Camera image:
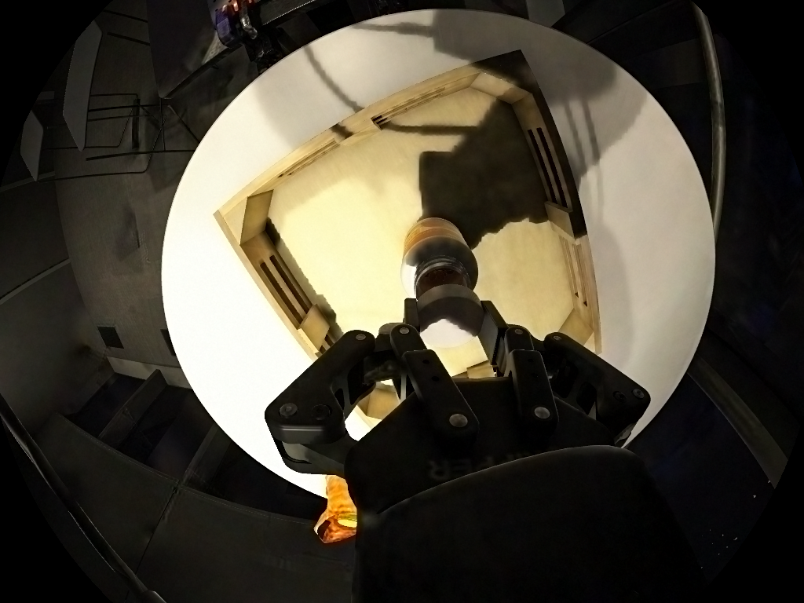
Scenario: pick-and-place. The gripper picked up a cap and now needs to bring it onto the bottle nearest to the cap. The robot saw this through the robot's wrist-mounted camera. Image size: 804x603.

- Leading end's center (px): (447, 311)
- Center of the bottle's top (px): (443, 291)
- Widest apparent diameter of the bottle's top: 55 px
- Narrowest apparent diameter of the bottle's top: 49 px
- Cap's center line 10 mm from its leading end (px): (449, 323)
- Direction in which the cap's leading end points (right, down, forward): [0.00, -0.63, 0.78]
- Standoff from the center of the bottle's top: 17.3 mm
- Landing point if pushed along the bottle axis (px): (445, 298)
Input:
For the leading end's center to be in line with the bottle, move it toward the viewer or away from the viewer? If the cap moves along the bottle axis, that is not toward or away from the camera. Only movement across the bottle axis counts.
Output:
Toward
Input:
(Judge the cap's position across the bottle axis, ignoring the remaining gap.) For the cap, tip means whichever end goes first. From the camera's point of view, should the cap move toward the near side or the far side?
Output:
Toward the near side.
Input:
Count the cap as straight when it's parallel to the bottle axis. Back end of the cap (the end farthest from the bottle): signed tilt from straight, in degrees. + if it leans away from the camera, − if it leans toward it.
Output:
11°
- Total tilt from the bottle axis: 11 degrees
